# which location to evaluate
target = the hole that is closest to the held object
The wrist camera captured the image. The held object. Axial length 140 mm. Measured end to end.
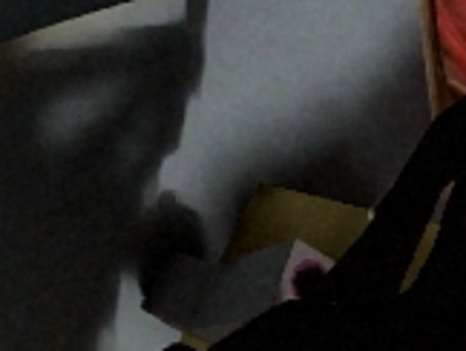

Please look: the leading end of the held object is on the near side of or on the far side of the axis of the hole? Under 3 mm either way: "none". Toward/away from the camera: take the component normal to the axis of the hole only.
far side

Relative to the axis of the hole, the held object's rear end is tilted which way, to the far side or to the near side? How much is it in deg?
Hard to tell from this view: somewhere between 9° to the near side and 24° to the far side. I'd look again from closer, or from another side.

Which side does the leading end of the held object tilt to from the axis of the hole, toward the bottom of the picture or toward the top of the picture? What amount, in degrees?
Hard to tell from this view: probably between 8° up and 24° down. A closer look or another angle would help.

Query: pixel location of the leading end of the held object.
[378, 220]

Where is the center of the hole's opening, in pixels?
[311, 284]

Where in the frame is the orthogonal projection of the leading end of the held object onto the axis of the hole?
[371, 268]

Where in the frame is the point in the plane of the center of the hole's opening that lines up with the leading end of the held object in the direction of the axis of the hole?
[318, 240]

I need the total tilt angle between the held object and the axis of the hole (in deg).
27
